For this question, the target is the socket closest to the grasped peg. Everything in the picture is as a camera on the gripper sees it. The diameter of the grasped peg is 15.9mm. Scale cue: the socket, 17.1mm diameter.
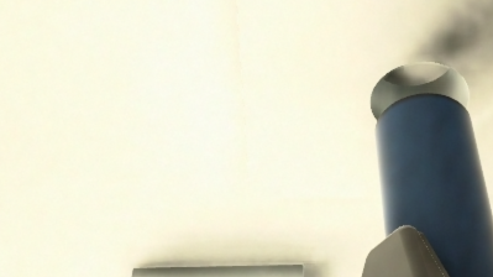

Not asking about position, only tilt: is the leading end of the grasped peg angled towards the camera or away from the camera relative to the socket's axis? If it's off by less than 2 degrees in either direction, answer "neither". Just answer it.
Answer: neither

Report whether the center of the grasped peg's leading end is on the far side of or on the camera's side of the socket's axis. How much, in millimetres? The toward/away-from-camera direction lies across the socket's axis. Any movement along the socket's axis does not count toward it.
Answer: camera's side, 4.1 mm

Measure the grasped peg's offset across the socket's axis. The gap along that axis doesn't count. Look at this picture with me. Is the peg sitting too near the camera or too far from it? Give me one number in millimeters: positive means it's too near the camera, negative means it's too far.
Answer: +4.1 mm

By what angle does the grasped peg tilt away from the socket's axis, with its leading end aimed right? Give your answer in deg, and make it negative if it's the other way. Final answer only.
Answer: 0
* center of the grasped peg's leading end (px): (423, 128)
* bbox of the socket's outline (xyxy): [371, 62, 468, 135]
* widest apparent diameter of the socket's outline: 99 px
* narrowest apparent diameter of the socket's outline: 73 px
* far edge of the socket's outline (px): (425, 135)
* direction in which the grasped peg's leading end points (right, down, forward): [-0.06, -0.66, 0.75]
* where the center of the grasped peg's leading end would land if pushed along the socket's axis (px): (416, 83)
